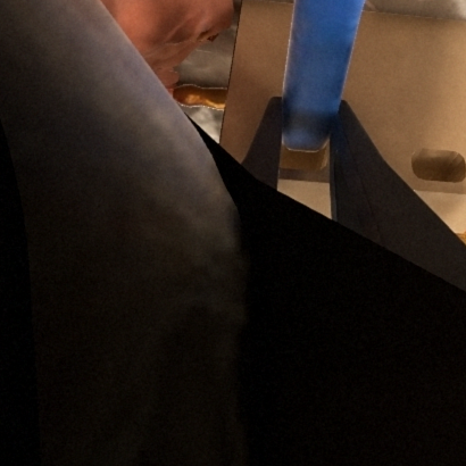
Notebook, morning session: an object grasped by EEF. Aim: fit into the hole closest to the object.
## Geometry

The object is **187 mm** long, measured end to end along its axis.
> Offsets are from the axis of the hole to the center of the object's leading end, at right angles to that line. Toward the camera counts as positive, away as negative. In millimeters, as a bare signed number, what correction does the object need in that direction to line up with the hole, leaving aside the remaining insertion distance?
1.9
